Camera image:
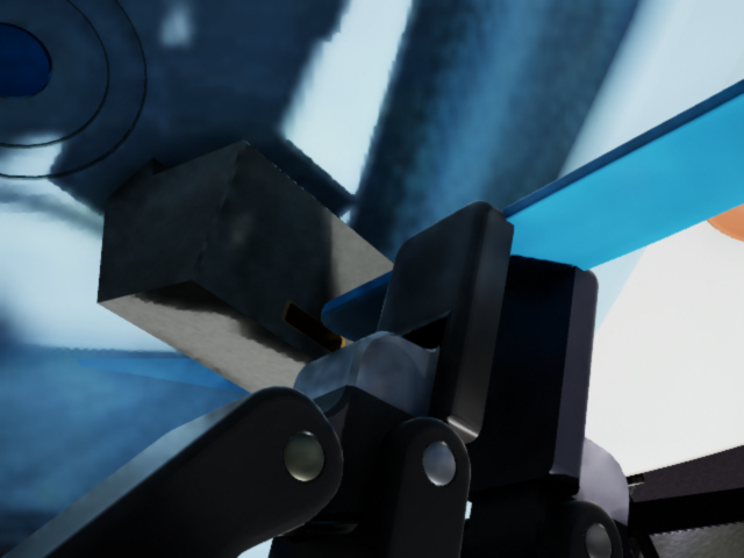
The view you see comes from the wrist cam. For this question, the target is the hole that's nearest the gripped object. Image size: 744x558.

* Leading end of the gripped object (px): (341, 330)
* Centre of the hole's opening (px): (314, 329)
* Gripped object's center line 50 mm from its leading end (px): (513, 248)
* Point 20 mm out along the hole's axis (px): (383, 318)
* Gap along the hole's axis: 12.9 mm
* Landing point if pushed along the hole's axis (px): (297, 337)
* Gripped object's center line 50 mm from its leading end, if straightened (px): (559, 297)
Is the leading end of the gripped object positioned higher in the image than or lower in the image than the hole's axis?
Lower
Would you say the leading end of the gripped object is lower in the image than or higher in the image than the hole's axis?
Lower
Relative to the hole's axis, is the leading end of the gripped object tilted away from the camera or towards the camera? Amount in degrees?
Away, 11 deg
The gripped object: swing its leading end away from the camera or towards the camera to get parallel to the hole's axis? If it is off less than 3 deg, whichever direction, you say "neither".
Towards
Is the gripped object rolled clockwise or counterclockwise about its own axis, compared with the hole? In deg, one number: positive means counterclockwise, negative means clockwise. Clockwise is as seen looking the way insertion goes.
-1
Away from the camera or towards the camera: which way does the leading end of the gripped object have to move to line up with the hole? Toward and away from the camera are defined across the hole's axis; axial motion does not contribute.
Away
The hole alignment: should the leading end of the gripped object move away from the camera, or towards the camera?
Away
